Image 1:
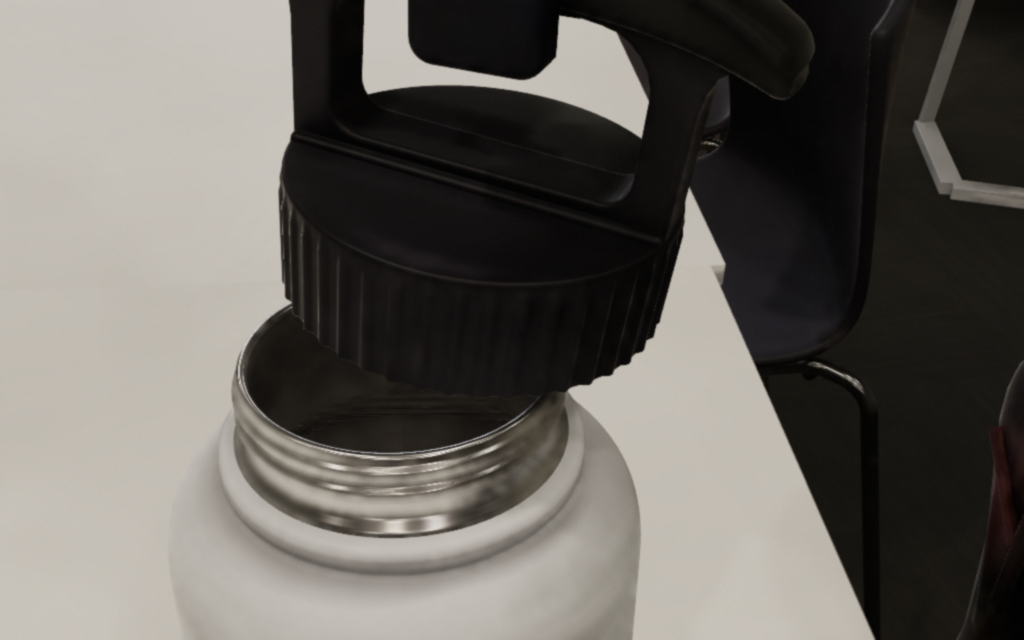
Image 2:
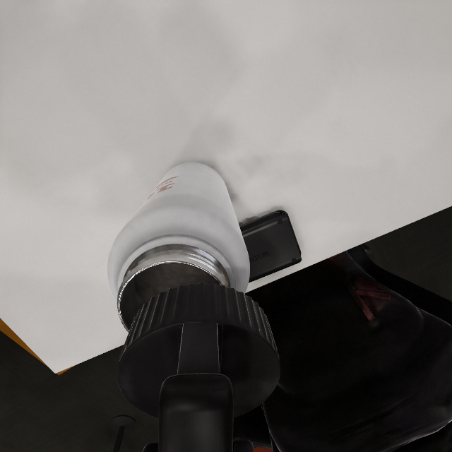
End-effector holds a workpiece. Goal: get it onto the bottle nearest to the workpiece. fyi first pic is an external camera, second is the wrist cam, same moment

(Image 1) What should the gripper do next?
Tilt the workpiece's rear end 5.7° to the left and 3.1° away from the viewer, pivoting on its leading end. Move the workpiece 13.7 mm to the left and 9.0 mm toward the viewer. Then guide it straight on.
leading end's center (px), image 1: x=473, y=280
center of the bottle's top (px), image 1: x=399, y=355
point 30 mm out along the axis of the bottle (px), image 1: x=392, y=204
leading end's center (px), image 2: x=201, y=336
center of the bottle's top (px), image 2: x=174, y=310
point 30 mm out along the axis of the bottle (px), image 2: x=166, y=357
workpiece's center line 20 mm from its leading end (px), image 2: x=200, y=375
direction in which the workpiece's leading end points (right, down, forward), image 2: [-0.06, -0.46, 0.89]
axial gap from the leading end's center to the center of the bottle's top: 9.7 mm
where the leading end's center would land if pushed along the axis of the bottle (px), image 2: x=201, y=322
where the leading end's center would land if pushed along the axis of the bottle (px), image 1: x=474, y=326
